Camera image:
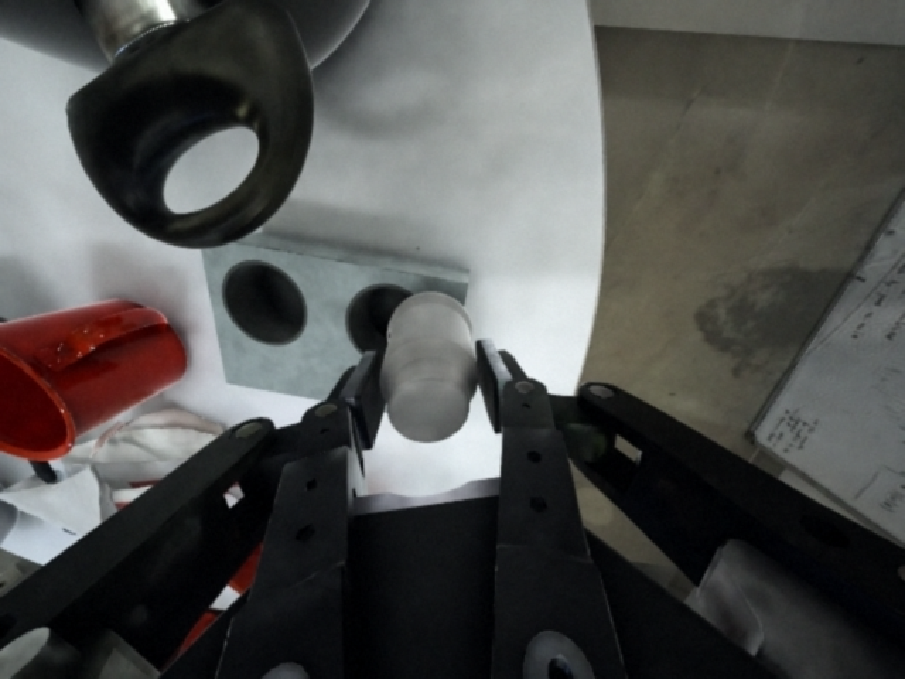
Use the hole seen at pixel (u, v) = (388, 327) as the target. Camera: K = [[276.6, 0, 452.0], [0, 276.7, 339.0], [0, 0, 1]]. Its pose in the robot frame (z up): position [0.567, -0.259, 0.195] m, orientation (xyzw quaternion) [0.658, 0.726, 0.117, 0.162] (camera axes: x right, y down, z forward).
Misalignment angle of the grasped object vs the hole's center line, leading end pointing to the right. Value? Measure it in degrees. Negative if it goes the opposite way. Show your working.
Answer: Leading end at [430, 332]
50 mm back along its center line: [431, 379]
If it were straight, that would be at [410, 378]
The difference has a component of 20.4 px to the right
At about 2.57 px/mm, that's 20.4 / 2.57 = 7.9 mm
Its back end leans asin(7.9 / 50) = 9° that way, so its leading end points to the left
Final answer: -9

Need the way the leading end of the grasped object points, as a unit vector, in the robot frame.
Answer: [0.01, -0.16, -0.99]

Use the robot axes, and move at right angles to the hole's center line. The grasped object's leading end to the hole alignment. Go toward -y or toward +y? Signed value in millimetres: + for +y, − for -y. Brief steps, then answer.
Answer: Move to the right ≈ -25.6 mm, along [-0.08, 1.00, 0.00]
Move toward the bottom of the picture ≈ 0.1 mm, along [1.00, 0.08, 0.00]
y: -25.6 × 1.0 + 0.1 × 0.08 = -25.6 mm
Final answer: -25.6

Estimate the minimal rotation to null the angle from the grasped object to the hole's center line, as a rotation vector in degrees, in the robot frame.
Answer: [9, 0, 0]

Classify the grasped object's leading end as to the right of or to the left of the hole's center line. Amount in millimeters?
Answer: Right, 25.6 mm

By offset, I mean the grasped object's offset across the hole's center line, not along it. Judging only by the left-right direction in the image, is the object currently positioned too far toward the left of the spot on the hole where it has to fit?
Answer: No
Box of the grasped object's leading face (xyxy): [388, 291, 471, 368]
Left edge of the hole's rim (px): [348, 326]
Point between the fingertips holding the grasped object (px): [430, 360]
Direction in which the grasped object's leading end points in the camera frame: [-0.08, -0.39, 0.92]
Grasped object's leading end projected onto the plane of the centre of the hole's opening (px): [432, 328]
